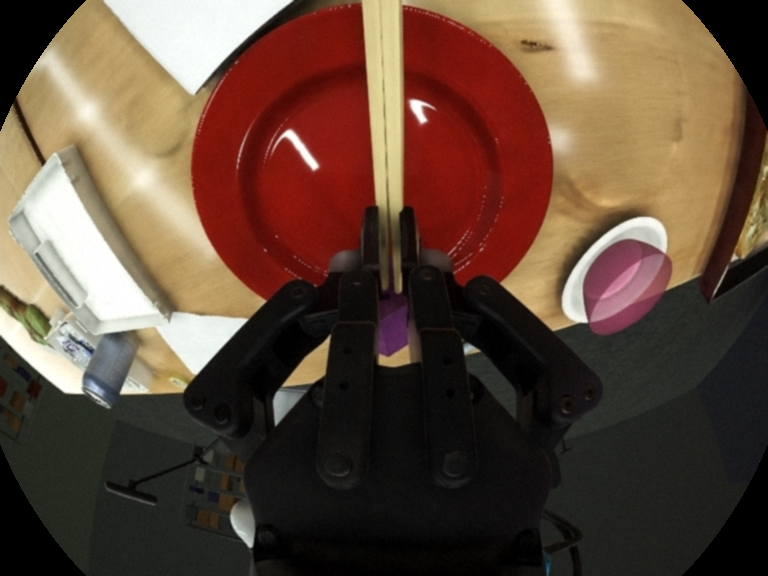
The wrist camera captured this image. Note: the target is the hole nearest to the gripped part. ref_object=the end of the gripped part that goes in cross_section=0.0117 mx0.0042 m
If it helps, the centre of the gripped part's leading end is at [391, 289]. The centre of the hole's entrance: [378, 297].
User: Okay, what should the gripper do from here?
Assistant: Tilt the gripped part's tail end 6° left, pivoting on its leading end. Roll it 26° counterclockwise, as seen from its tail end. Shift the gripped part 8.0 mm left. Then guide it straight in.
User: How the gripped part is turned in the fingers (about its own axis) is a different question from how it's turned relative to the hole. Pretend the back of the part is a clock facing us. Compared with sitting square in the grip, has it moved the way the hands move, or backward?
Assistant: It has moved the way the hands move, 23°.
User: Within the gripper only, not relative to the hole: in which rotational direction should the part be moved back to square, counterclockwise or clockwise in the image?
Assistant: Counterclockwise
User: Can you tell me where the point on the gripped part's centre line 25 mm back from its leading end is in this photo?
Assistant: [390, 254]
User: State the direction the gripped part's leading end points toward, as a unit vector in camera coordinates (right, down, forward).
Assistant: [0.04, 0.70, 0.72]
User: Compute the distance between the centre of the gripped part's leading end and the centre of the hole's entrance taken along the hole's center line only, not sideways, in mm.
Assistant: 3.7
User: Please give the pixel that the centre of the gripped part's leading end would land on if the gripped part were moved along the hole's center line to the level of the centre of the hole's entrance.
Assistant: [392, 293]
